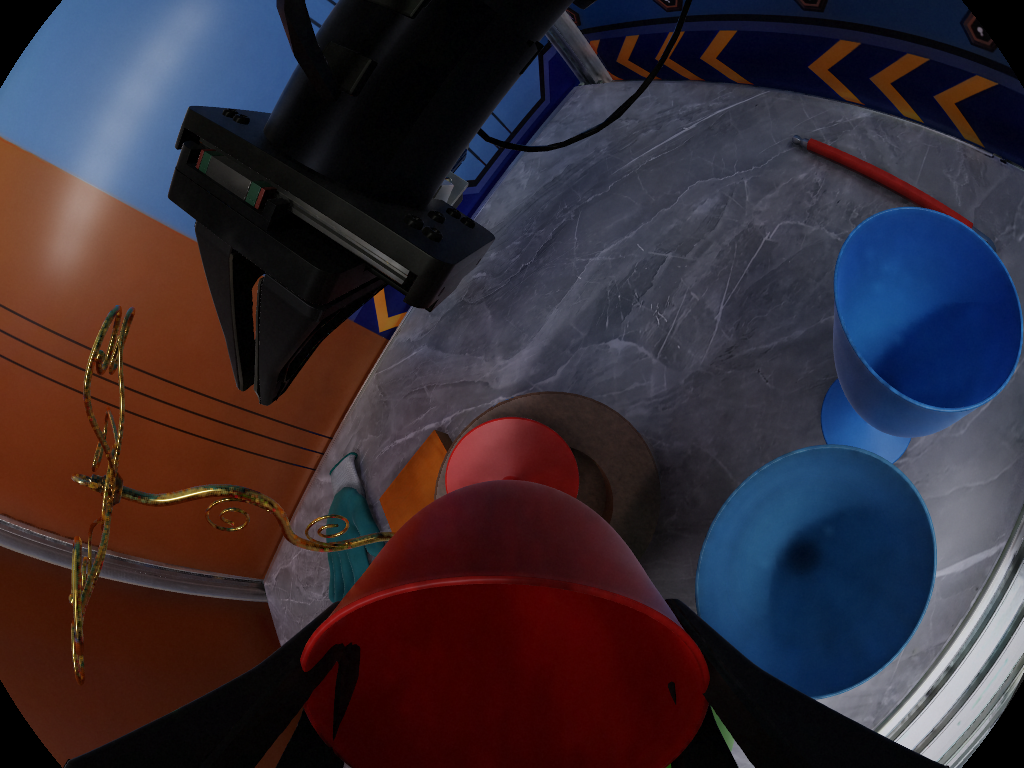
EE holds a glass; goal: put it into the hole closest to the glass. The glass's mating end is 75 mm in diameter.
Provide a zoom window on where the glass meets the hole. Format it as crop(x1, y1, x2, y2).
crop(130, 138, 760, 768)
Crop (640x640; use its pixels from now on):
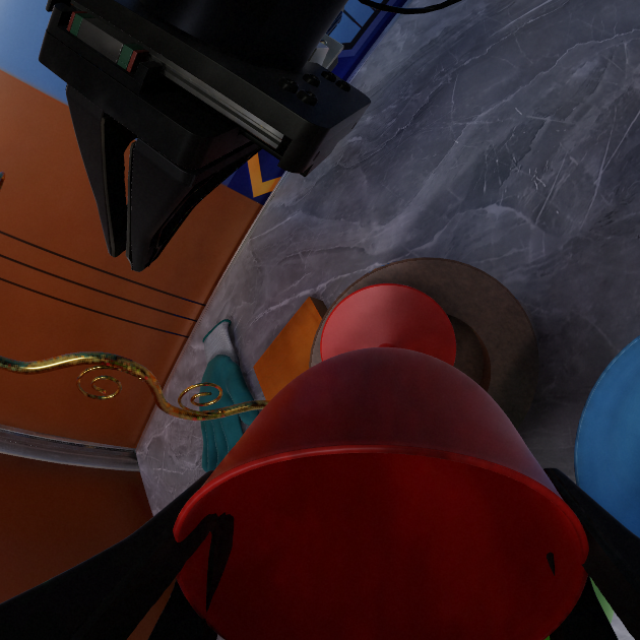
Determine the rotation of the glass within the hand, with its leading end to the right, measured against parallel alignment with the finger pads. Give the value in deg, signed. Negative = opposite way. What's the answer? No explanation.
1
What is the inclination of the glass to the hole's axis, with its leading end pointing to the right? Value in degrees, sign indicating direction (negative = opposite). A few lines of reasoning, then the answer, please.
Leading end at (388, 349)
50 mm back along its center line: (386, 386)
If it were straight, that would be at (387, 375)
The difference has a component of 1.0 px to the left
At about 2.31 px/mm, that's 1.0 / 2.31 = 0.4 mm
Its back end leans asin(0.4 / 50) = 0° that way
Answer: 0
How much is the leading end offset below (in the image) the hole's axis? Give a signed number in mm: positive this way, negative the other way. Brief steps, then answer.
Leading end at (388, 349), hole at (426, 376)
Gap along the axis ≈ 14.8 mm
Pushed straight in, it lands at (388, 344)
Its miss has a component of 32.1 px toward the top of the picture
Scale that way ≈ 1.63 px/mm
Offset = 32.1 / 1.63 = 19.7 mm
Answer: -19.7
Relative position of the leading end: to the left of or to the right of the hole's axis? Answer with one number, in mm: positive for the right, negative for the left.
-22.9
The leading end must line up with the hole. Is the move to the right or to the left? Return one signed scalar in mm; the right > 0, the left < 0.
22.9
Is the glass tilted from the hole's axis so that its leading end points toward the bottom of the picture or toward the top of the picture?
up
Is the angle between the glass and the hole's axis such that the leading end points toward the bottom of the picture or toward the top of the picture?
up
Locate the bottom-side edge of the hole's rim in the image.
(425, 435)
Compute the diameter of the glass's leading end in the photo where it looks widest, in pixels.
135
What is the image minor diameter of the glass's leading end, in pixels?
127
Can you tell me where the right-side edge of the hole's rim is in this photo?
(490, 373)
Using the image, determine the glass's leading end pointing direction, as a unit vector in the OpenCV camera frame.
[0.01, -0.08, 1.00]
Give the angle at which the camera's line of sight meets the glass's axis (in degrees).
19
